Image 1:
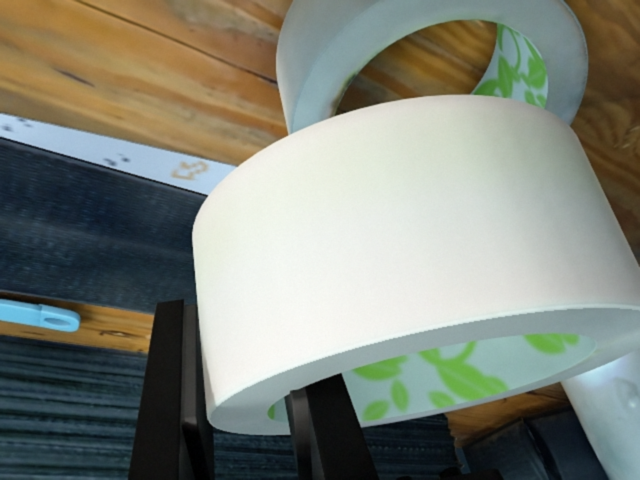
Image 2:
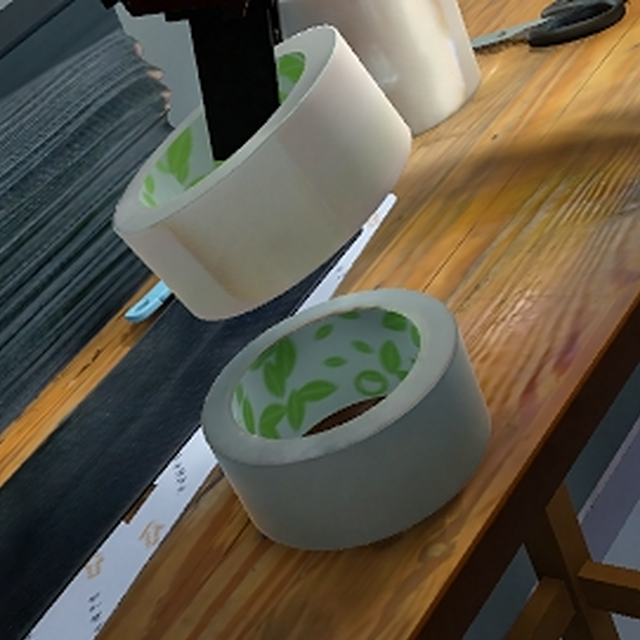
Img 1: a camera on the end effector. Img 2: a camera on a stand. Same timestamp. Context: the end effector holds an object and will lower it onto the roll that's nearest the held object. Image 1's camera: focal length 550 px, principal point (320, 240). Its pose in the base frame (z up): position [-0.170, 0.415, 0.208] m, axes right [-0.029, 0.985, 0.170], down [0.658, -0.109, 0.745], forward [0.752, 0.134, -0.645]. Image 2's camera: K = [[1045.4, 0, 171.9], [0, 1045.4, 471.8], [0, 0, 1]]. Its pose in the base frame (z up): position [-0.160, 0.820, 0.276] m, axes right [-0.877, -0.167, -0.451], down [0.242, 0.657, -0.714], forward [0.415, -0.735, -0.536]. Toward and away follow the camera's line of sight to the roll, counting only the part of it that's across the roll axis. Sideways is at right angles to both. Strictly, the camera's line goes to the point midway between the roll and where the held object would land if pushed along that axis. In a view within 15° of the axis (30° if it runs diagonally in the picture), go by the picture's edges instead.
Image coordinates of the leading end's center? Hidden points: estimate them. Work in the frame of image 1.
(385, 224)
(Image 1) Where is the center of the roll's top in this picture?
(439, 125)
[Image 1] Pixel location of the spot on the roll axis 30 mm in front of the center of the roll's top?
(468, 182)
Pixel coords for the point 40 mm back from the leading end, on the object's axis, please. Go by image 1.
(421, 365)
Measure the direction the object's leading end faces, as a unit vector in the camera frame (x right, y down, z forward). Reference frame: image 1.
[-0.17, -0.88, 0.44]
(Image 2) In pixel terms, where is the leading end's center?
(294, 220)
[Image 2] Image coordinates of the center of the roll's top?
(323, 371)
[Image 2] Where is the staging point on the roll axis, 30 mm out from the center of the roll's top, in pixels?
(292, 309)
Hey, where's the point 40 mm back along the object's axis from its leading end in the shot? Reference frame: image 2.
(228, 140)
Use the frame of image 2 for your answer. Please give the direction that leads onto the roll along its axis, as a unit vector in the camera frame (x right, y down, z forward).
[0.45, 0.71, 0.54]
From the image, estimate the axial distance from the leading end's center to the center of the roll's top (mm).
48.6 mm
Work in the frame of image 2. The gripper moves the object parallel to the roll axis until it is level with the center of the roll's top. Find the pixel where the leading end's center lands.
(340, 320)
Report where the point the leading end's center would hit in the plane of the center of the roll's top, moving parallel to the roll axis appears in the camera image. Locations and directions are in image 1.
(349, 119)
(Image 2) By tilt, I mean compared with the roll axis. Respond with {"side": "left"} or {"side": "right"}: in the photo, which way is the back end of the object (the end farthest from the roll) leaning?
{"side": "left"}
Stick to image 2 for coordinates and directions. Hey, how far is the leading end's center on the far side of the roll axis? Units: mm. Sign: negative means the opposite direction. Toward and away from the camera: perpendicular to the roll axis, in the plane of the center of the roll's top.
29.6
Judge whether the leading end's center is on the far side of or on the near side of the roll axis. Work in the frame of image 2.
far side
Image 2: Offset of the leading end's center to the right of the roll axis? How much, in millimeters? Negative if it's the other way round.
14.6
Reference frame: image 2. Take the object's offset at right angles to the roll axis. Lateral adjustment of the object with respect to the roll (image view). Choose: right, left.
Left
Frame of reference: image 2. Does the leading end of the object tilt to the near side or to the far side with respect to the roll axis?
near side
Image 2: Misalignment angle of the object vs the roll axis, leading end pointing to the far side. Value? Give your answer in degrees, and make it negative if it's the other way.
-4
